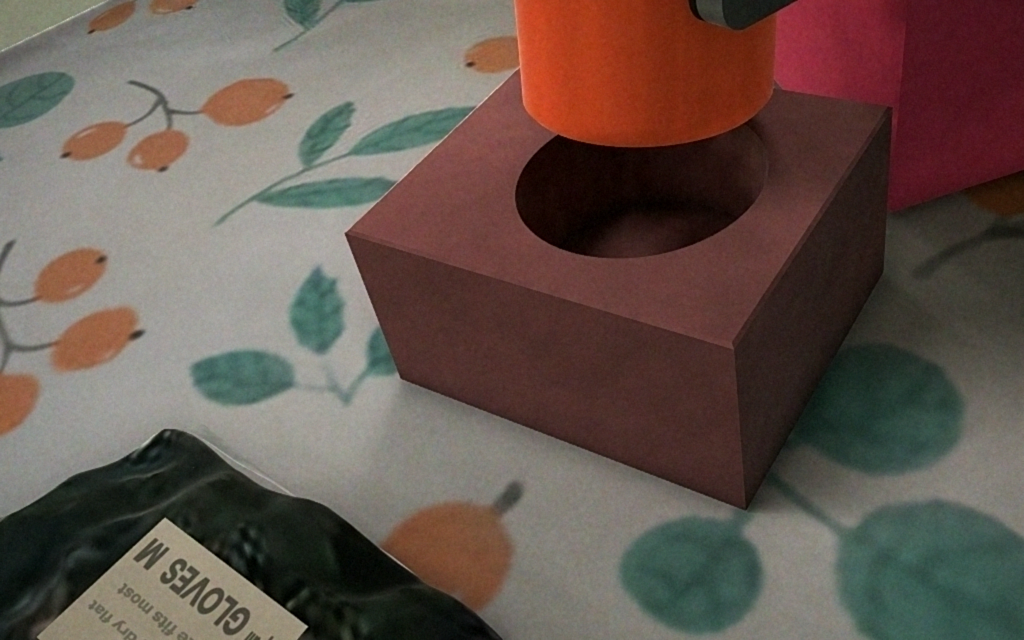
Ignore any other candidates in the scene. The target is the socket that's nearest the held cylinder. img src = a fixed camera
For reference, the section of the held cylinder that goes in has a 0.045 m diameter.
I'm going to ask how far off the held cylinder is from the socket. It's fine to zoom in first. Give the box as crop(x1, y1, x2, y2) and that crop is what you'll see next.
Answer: crop(410, 0, 940, 530)
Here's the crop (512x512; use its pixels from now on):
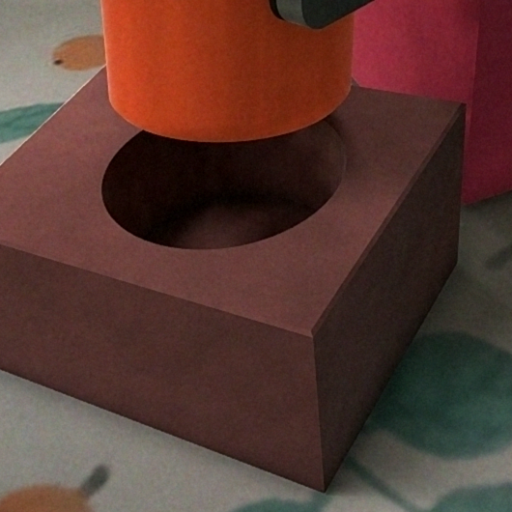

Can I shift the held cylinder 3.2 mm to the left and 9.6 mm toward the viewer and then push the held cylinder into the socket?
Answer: No. Tilt the held cylinder's top 6° to the left and 8° toward the viewer, pivoting on its lower end. Then make that move, and push it straight in.

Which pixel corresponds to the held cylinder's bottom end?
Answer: [228, 91]

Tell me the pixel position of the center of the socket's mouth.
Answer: [221, 168]

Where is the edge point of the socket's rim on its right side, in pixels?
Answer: [347, 150]

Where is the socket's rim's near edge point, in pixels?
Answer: [230, 248]

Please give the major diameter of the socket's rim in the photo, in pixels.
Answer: 247

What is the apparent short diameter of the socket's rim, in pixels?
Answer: 145

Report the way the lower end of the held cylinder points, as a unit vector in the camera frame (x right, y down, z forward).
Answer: [0.08, 0.82, 0.57]

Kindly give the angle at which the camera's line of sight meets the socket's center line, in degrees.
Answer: 54

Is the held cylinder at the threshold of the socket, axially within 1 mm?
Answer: no

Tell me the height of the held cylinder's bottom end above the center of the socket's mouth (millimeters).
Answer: 10.2

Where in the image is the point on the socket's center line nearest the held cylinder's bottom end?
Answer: [214, 122]

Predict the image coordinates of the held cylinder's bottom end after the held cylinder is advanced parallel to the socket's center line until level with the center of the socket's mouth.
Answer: [234, 136]
